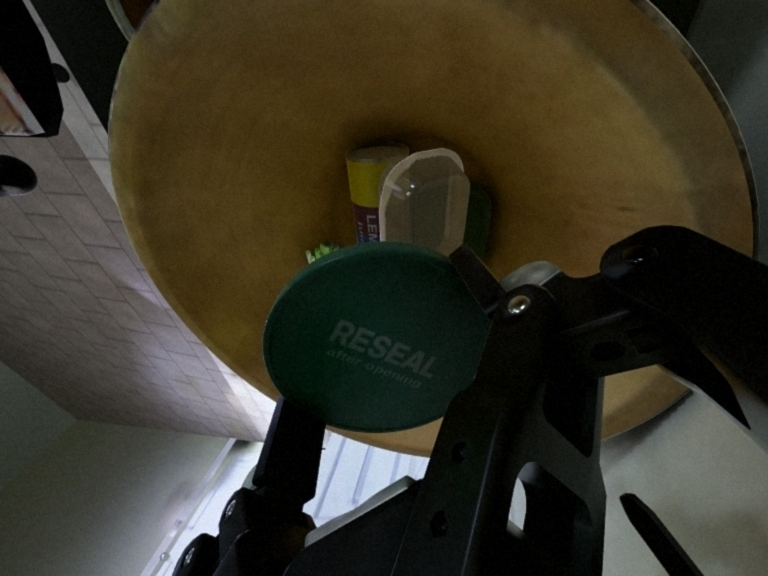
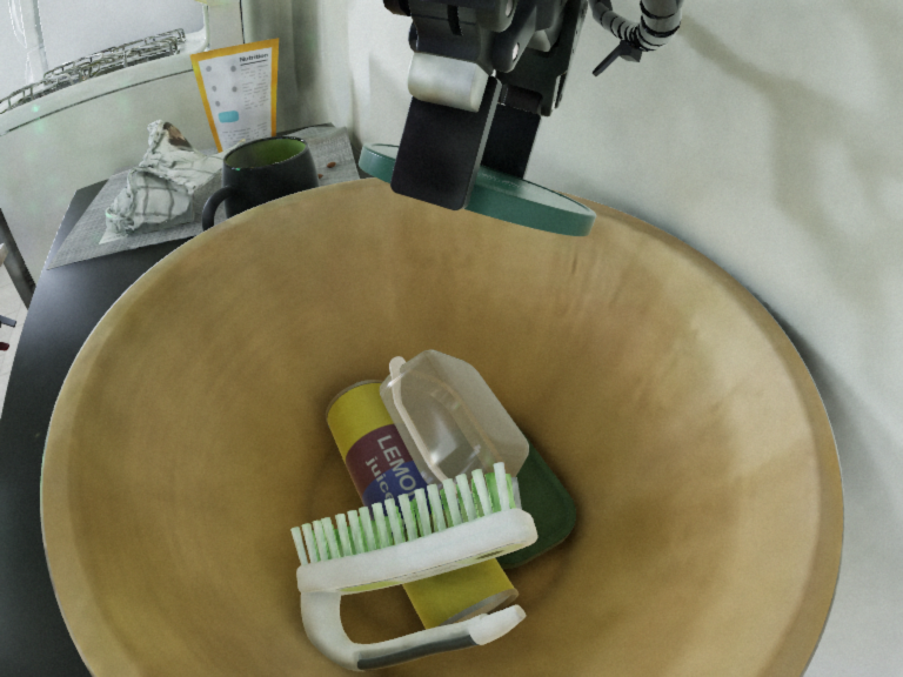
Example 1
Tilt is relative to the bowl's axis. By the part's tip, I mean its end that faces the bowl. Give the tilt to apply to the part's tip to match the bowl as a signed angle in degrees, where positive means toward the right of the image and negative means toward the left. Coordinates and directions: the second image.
+11°

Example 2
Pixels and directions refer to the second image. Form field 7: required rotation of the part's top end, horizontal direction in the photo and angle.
Left, 11°

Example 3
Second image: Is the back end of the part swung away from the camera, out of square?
Yes

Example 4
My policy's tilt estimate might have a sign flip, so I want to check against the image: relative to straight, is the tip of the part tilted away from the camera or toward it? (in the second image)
The tip is tilted toward the camera.

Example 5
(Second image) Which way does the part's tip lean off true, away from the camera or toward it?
Toward

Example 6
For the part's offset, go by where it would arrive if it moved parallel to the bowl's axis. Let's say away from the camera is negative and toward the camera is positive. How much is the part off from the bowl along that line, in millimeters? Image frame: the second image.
-37 mm

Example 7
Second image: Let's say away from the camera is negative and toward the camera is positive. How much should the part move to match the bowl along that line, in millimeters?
+37 mm
